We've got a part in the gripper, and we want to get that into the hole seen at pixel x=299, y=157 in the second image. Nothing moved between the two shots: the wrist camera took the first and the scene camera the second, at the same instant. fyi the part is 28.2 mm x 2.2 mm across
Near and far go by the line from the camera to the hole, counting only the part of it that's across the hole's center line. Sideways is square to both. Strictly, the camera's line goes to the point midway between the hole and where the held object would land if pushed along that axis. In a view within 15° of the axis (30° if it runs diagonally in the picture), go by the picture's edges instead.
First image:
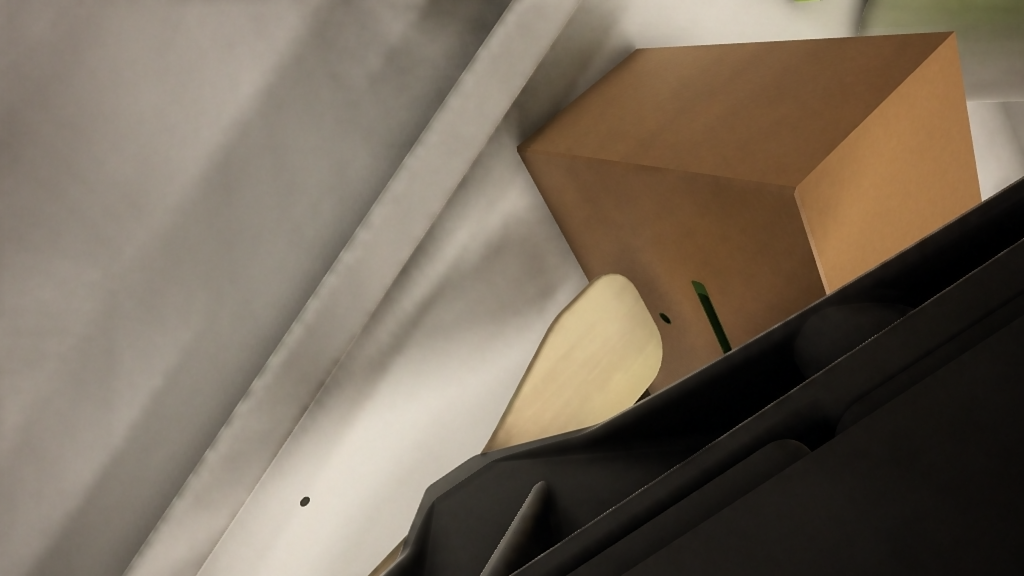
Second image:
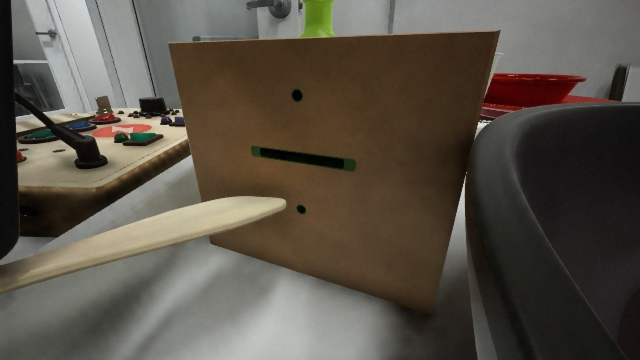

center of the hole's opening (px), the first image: (723, 341)
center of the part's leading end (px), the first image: (644, 308)
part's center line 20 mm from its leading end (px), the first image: (593, 363)
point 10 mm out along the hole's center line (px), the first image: (694, 371)
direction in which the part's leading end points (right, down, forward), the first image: [0.64, -0.58, 0.51]
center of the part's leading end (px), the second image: (262, 199)
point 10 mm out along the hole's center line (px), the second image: (282, 168)
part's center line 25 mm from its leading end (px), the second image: (193, 220)
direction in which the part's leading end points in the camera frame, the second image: [0.50, -0.14, 0.86]
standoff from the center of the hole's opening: 6.1 mm
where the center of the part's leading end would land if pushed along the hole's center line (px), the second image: (273, 191)
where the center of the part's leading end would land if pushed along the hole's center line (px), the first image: (662, 290)

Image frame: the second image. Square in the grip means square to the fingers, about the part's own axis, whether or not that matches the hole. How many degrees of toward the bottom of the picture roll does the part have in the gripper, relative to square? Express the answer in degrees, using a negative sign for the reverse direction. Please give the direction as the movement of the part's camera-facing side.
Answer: 6.5

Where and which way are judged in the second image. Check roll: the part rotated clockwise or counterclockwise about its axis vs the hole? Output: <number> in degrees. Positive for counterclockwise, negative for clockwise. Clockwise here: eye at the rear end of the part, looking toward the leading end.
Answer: 10.7

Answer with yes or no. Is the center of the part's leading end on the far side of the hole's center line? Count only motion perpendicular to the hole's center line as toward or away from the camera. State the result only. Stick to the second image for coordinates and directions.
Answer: yes

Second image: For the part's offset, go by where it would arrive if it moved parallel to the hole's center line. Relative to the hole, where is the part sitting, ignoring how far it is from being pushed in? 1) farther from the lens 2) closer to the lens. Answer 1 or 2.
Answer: 1

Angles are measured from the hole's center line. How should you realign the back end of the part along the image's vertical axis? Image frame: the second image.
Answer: Tilt it down

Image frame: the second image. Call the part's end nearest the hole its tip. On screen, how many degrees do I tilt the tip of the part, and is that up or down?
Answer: 14.5°, up
